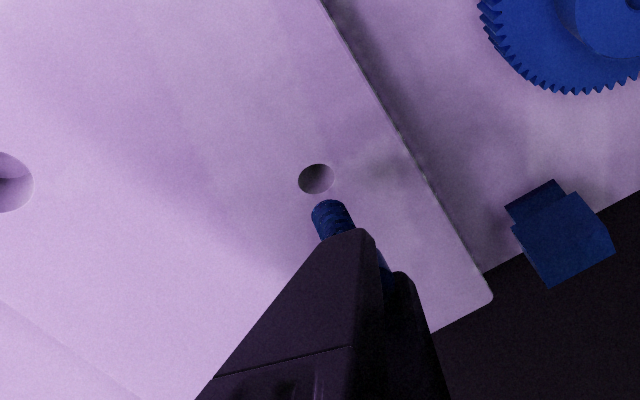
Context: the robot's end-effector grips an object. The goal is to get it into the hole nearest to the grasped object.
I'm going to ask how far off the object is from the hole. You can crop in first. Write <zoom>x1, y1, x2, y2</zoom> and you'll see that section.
<zoom>250, 150, 360, 260</zoom>
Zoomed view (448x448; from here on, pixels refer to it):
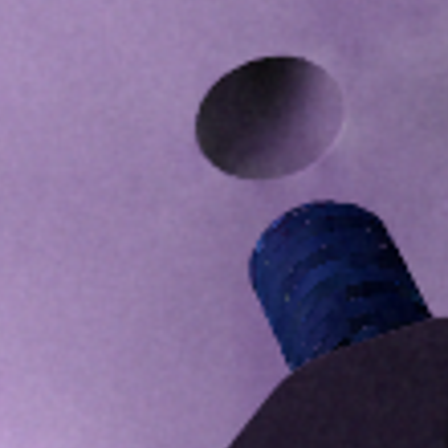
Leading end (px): [318, 256]
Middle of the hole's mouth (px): [271, 120]
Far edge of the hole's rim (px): [290, 176]
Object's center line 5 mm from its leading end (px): [342, 305]
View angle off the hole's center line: 37°
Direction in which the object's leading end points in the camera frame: [-0.25, -0.52, 0.82]
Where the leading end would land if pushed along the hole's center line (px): [272, 121]

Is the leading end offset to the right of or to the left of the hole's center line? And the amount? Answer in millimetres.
0 mm

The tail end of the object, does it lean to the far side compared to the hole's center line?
No

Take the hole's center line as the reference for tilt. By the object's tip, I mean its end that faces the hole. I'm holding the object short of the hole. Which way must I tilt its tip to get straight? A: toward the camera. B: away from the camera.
A
